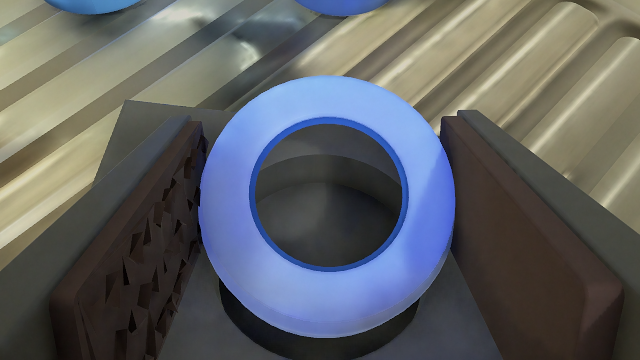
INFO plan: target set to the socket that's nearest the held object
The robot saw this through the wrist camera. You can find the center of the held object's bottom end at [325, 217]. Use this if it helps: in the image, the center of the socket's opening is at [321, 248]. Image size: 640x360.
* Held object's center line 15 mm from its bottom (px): [327, 199]
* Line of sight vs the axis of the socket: 23°
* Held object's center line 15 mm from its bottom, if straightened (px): [327, 178]
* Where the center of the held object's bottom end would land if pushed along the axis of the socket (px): [324, 236]
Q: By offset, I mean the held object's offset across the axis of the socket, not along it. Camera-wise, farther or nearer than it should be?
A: Farther
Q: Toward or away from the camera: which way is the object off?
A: Away from the camera
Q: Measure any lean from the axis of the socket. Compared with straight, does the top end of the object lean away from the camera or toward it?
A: toward
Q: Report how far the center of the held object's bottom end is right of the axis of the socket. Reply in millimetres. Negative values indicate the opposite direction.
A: 0.5
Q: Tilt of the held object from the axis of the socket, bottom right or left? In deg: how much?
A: 1° left
